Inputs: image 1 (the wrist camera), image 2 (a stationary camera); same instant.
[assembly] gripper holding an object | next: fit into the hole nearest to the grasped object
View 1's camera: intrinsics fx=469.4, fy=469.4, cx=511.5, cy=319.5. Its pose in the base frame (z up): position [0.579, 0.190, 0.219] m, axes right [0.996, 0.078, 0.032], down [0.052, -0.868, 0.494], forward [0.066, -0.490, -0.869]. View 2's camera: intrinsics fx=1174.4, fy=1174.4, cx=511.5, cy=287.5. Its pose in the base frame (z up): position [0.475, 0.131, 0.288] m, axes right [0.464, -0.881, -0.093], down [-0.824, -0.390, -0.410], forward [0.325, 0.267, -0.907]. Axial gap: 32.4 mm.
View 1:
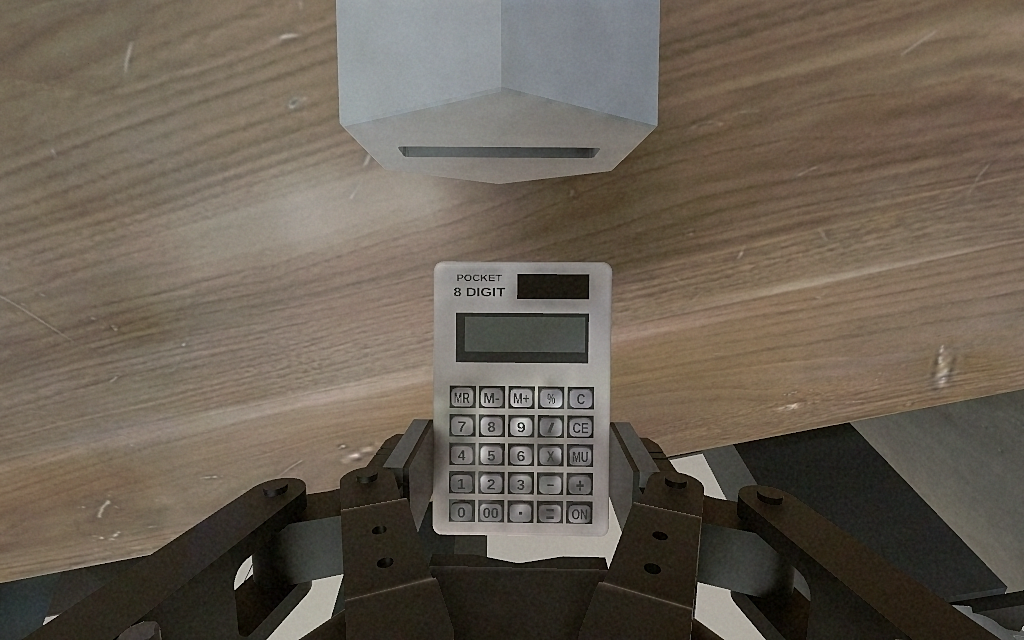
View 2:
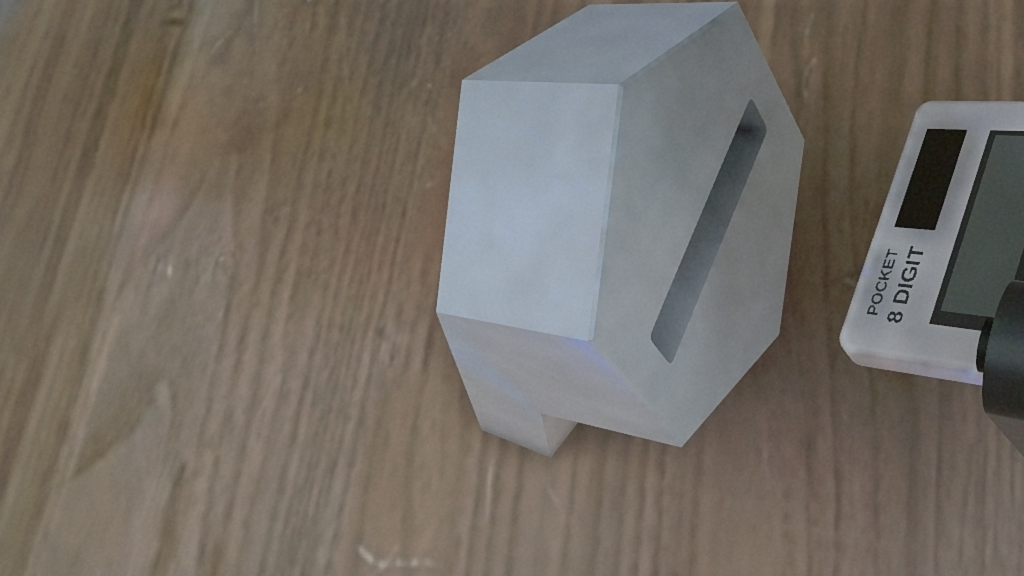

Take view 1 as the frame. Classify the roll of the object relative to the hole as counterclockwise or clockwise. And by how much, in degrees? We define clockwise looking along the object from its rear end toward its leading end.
3 deg counterclockwise
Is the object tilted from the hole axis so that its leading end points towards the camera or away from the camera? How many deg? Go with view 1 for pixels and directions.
4 deg away
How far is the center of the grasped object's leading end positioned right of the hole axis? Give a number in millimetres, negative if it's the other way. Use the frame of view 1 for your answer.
7.0
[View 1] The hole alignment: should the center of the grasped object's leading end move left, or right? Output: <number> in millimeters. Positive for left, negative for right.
7.0
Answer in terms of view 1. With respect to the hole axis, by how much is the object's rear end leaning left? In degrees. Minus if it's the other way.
1
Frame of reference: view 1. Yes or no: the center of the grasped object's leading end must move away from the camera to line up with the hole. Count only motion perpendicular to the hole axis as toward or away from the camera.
no
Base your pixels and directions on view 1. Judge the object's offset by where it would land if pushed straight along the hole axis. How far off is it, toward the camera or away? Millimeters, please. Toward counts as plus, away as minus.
-5.6 mm
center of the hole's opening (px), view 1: (499, 152)
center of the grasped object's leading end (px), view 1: (522, 262)
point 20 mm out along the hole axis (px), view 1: (500, 220)
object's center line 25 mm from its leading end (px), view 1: (522, 341)
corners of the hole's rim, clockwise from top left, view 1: (396, 146), (601, 147), (593, 158), (404, 157)
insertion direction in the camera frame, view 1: [0.00, -1.00, -0.08]
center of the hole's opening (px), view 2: (711, 227)
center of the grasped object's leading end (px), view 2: (884, 228)
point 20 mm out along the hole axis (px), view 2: (803, 237)
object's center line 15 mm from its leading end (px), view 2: (961, 234)
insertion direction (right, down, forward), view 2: [-0.78, -0.13, 0.61]
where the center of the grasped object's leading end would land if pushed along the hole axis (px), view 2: (732, 213)
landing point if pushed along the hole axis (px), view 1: (522, 157)
